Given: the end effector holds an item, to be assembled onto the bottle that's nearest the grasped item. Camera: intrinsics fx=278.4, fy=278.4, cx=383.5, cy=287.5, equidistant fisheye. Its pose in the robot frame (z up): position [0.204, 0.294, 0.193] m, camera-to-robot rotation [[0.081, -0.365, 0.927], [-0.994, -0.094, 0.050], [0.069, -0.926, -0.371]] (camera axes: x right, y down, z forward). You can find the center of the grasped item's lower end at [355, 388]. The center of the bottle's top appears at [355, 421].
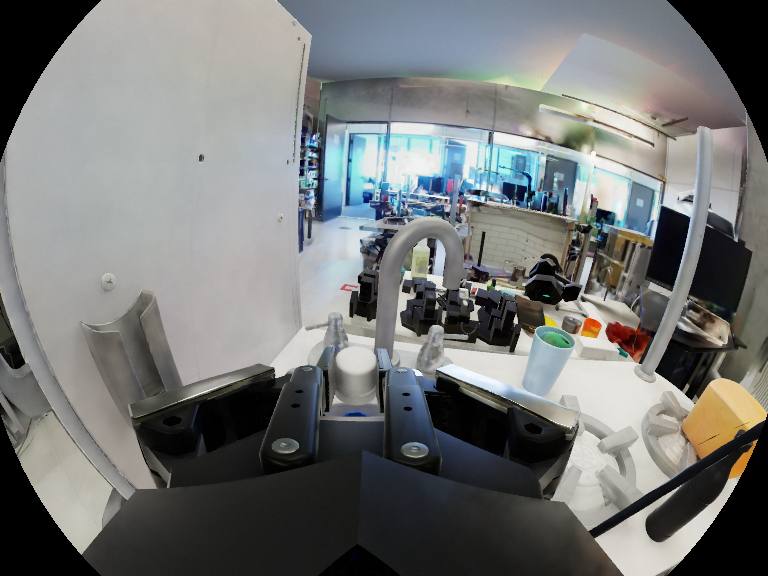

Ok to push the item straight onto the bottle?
No. Tilt the item's rear end 6° away from the camera, pivoting on its lower end. Then push it straight on.
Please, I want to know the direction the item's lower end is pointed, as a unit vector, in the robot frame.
[0.10, 0.02, -0.99]
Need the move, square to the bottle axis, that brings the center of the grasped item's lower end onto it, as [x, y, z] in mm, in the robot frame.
[-0.6, -0.4, 0.0]
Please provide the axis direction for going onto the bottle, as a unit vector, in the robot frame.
[0.00, 0.00, -1.00]
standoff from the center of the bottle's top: 28.5 mm
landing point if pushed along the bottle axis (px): [355, 420]
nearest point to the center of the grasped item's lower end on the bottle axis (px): [356, 389]
